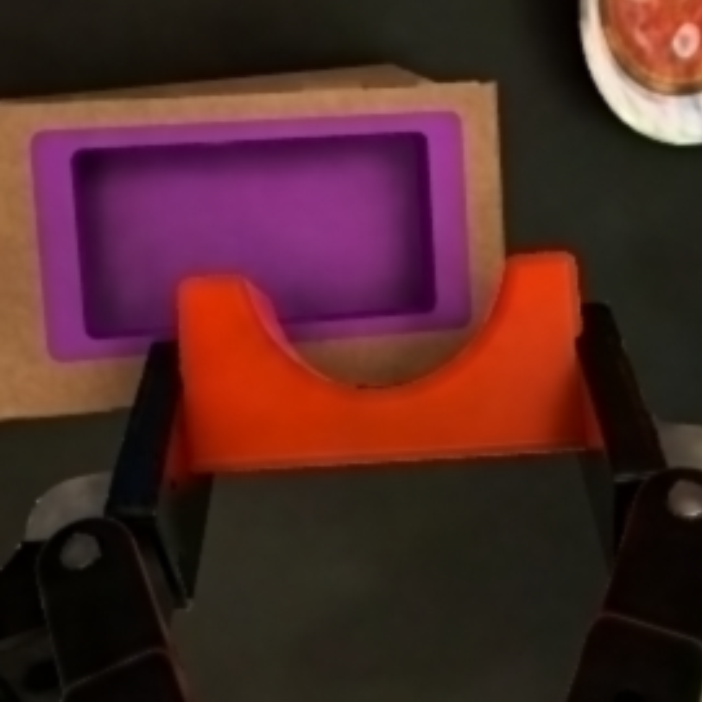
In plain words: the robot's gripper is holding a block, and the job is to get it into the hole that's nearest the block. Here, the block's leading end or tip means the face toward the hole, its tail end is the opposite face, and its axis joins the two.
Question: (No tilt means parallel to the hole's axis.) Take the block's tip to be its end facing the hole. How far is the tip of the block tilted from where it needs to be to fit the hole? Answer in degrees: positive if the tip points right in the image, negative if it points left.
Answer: +12.7°

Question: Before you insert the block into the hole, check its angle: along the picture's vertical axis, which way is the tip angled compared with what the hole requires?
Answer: Down

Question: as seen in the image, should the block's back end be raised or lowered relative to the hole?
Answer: it should be lowered.

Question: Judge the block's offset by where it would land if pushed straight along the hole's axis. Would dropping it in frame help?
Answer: No

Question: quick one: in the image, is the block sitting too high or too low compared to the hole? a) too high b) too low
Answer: b

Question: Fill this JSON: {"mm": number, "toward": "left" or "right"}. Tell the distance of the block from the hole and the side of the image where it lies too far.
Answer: {"mm": 21.5, "toward": "right"}

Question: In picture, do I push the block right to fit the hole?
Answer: No

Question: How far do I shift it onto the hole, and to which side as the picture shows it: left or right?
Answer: 21.5 mm to the left
